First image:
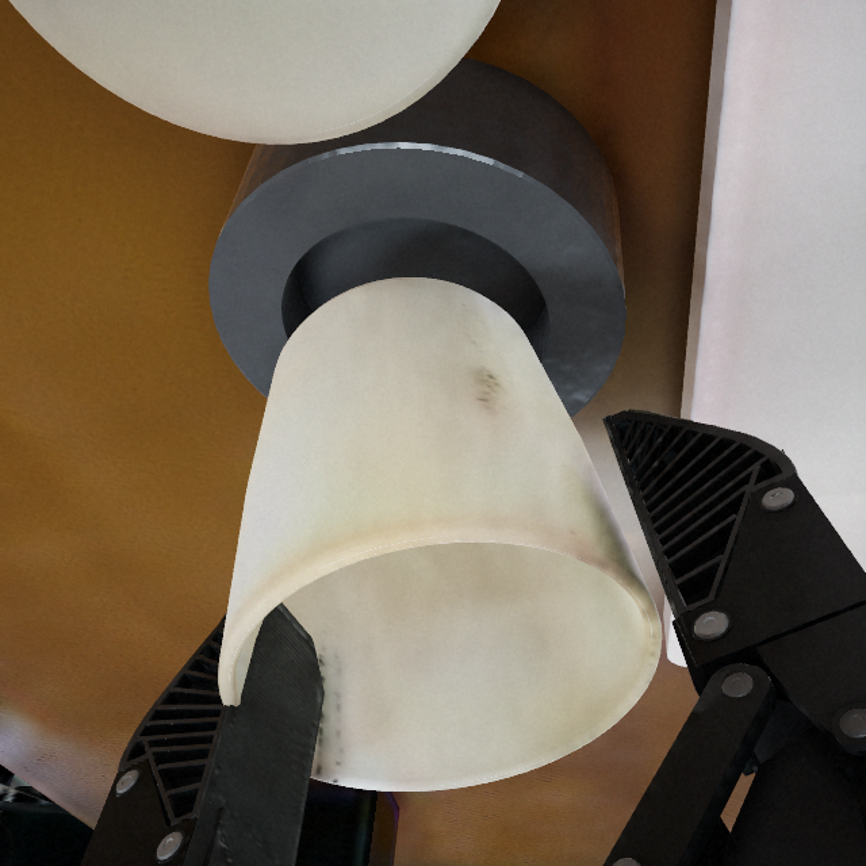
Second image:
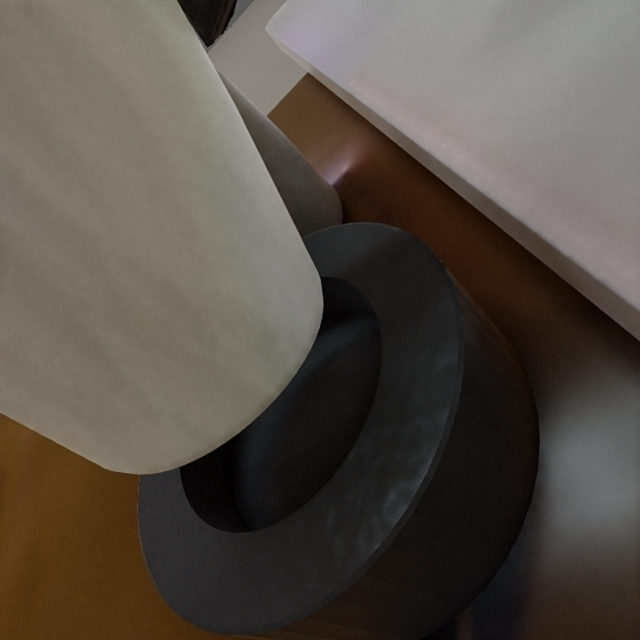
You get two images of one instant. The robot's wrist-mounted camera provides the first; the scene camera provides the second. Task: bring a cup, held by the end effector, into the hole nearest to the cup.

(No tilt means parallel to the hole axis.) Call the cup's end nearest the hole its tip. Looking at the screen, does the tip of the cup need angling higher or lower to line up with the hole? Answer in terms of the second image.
Higher

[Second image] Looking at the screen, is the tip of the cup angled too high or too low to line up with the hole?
Too low
